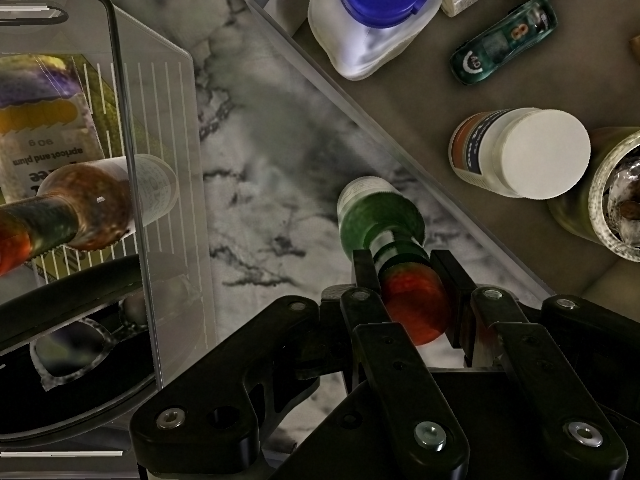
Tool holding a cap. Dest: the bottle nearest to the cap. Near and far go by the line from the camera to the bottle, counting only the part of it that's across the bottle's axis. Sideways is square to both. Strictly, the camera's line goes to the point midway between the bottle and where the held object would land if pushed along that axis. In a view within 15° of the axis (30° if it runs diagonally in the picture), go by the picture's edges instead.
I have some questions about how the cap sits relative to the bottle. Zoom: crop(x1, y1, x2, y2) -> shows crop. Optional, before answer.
crop(320, 220, 460, 360)
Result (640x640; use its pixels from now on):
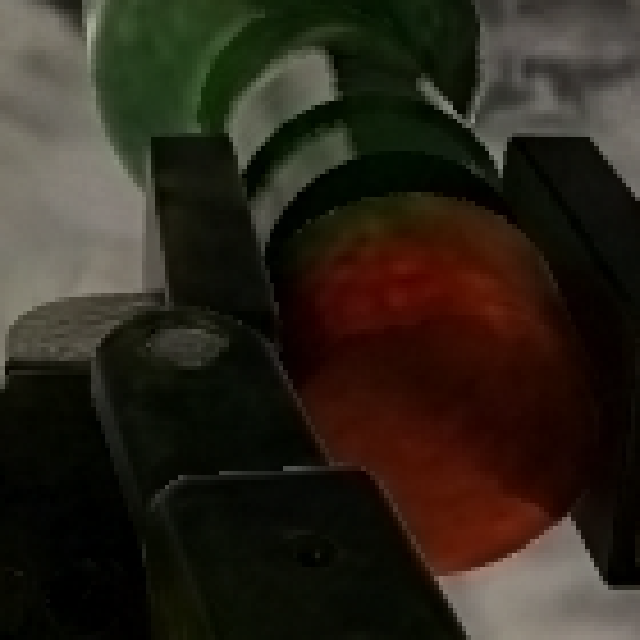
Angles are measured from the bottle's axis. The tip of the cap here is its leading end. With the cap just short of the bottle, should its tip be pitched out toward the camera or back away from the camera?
Back away from the camera
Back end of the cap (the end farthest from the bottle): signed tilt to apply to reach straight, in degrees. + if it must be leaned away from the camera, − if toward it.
-14°
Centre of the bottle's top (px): (394, 280)
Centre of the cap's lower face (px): (395, 329)
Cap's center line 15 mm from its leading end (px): (433, 449)
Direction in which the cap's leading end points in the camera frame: [-0.01, -0.48, 0.88]
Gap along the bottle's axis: 9 mm
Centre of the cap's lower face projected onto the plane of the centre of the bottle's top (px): (376, 289)
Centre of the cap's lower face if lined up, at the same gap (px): (414, 319)
